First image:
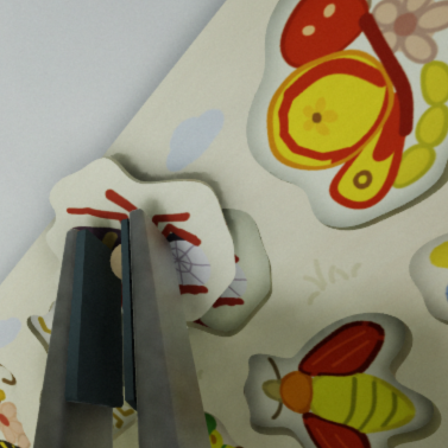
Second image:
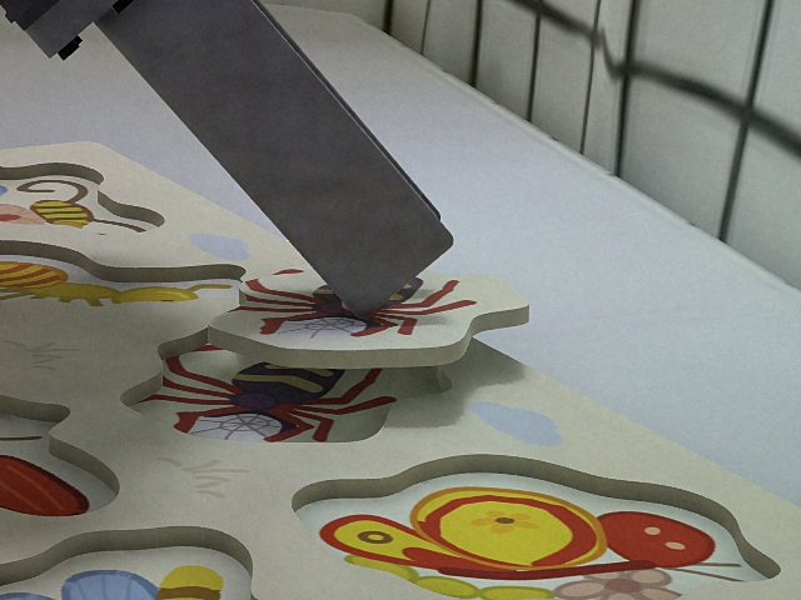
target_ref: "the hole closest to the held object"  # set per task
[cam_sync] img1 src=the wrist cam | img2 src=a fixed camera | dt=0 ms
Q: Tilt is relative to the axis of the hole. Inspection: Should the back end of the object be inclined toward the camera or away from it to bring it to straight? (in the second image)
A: The back end should be inclined 3° toward the camera.
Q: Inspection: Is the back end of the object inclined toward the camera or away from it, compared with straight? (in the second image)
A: The back end is inclined 3° away from the camera.
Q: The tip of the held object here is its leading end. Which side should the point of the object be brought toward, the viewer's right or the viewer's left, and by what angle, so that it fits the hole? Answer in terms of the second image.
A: The viewer's left, 3°
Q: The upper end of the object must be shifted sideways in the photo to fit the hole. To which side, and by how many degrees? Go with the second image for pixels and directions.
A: Right, 3°
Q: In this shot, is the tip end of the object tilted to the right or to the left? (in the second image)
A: It's tilted to the right.
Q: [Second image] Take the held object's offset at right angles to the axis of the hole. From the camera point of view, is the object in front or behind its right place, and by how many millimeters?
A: Behind, 9.5 mm
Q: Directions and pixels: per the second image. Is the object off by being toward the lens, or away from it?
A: Away from the lens, 9.5 mm.
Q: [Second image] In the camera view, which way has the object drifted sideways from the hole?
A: To the right
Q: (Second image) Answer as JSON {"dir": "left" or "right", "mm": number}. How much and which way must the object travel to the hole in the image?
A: {"dir": "left", "mm": 14.5}
